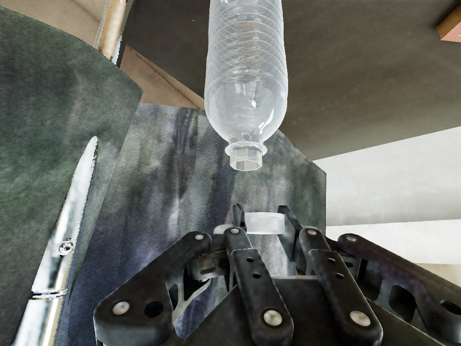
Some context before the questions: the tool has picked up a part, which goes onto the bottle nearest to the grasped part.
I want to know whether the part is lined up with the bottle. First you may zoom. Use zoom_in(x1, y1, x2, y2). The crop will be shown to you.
zoom_in(210, 130, 320, 240)
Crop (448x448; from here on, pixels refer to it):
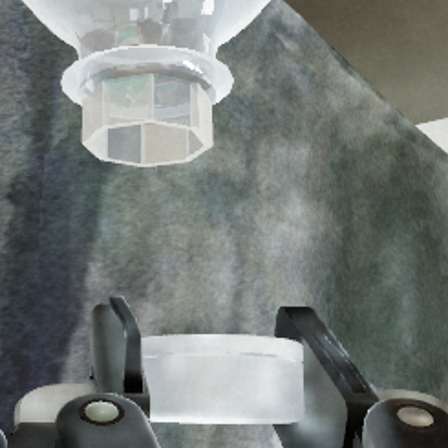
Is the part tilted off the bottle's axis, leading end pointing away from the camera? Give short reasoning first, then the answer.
If it were straight, the part would be seen about 80° from end-on
It's seen about 84° from end-on
Its back end leans 84 - 80 = 4° away from the camera, so its leading end points toward the camera
Answer: no
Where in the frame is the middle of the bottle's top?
[147, 145]
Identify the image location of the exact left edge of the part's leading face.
[126, 343]
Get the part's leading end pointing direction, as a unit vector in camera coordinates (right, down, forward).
[0.02, -0.96, 0.28]
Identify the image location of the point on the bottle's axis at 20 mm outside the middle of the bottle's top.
[148, 253]
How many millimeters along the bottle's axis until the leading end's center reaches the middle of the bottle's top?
35.5 mm
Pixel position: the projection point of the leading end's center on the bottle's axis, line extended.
[148, 344]
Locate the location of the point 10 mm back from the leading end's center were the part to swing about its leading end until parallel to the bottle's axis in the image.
[214, 406]
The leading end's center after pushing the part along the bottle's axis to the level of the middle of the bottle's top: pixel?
[208, 143]
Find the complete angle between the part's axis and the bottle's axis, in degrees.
3°
